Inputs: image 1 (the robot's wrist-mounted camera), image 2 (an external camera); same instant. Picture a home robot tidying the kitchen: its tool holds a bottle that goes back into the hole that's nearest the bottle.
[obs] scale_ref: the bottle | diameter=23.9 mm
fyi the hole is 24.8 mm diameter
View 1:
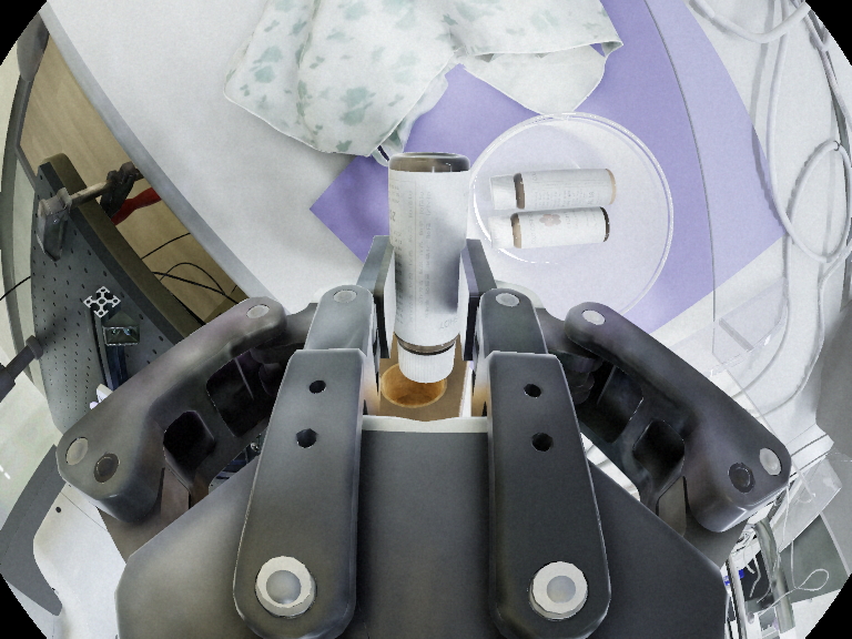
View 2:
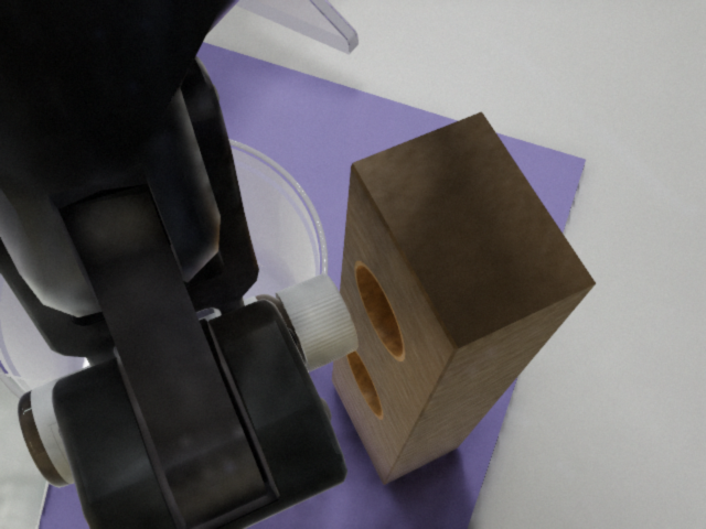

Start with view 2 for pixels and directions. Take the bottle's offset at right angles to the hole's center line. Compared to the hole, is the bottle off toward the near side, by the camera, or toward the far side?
Toward the far side, 3.8 mm.
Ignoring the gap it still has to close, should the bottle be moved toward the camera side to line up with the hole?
Yes
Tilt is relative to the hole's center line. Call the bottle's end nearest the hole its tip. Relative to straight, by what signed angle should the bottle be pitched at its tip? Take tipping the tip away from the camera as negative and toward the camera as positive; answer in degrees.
-2°
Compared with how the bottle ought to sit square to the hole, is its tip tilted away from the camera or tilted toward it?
Toward it
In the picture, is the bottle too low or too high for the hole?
It's too high in the picture.
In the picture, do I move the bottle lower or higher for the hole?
Move it lower in the picture.
